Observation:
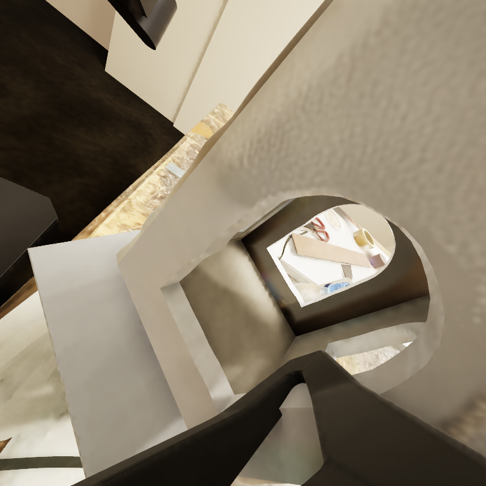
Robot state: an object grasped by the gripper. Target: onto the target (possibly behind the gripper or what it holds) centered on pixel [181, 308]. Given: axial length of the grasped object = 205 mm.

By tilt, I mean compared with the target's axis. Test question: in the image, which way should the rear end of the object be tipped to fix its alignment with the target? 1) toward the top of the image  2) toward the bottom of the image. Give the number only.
2
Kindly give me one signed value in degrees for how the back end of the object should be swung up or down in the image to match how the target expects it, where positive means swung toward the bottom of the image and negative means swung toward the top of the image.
+2°
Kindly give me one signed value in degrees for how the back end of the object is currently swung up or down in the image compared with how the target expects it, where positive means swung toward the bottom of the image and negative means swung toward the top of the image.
-2°
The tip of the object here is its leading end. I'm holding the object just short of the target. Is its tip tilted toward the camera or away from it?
Toward the camera.
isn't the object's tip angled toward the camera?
yes
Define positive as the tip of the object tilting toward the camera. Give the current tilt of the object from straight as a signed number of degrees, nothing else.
12
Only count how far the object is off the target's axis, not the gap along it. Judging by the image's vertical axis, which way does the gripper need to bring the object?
Up
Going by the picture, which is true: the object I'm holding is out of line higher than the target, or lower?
lower
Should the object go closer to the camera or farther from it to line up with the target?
Closer
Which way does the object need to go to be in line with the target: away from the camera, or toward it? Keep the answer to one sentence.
It needs to go toward the camera.
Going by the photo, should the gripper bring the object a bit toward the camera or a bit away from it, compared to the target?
A bit toward the camera, 19 mm.
